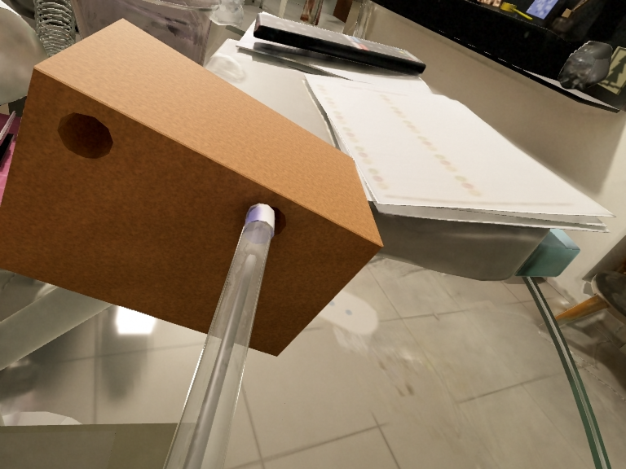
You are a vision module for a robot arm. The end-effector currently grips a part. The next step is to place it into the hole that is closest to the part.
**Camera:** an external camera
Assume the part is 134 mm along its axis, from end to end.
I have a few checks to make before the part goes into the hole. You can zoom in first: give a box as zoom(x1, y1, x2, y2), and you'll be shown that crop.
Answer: zoom(180, 150, 330, 300)
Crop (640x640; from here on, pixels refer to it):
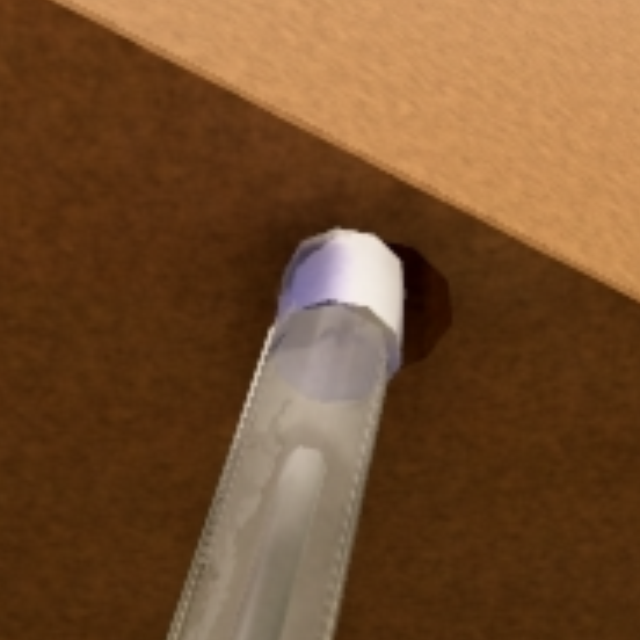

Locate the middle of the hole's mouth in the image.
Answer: (364, 306)

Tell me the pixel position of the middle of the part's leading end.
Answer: (346, 278)

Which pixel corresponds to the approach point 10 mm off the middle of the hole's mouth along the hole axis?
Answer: (361, 397)

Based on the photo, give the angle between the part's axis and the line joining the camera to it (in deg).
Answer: 31°

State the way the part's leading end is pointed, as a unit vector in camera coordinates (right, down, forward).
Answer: [0.02, -0.54, 0.84]

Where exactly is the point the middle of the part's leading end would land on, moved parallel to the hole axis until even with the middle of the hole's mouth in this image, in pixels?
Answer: (347, 256)

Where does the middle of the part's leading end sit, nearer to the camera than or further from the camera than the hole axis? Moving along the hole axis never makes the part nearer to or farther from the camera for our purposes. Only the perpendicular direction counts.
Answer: Nearer

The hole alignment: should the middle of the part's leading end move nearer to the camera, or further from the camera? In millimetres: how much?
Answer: Further, 4.2 mm

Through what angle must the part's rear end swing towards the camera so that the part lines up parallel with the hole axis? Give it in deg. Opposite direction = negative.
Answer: -5

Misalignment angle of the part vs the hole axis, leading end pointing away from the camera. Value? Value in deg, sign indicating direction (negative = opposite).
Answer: 5

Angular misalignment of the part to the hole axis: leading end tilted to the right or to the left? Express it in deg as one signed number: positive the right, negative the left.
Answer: 6

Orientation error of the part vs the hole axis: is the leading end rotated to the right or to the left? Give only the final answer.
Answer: Right
